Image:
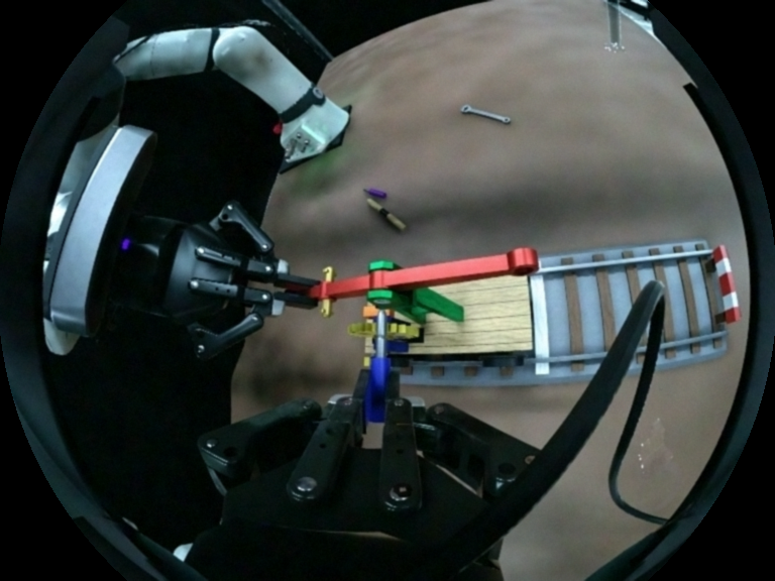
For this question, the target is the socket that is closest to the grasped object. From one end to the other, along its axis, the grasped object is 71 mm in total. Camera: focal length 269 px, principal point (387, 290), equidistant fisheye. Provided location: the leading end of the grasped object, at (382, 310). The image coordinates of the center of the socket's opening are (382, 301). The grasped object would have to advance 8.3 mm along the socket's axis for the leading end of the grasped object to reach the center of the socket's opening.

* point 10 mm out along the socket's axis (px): (381, 315)
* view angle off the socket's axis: 76.6°
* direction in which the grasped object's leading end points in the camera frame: [0.02, -0.94, 0.35]
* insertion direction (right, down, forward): [0.04, -0.96, 0.27]
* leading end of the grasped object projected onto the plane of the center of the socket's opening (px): (382, 298)
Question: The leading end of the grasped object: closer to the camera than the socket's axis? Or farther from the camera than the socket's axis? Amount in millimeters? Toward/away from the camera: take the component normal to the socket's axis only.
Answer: Can't tell exactly from this view: probably between 10 mm closer and 3 mm farther. A closer look or another angle would help.
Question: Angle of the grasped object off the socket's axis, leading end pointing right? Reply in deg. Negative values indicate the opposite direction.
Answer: -0.7
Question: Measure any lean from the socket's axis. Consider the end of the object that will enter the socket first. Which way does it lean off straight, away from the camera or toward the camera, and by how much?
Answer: Away from the camera, 4.8°
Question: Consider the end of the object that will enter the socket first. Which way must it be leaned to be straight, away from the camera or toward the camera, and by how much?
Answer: Toward the camera, 4.8°
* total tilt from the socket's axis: 4.9°
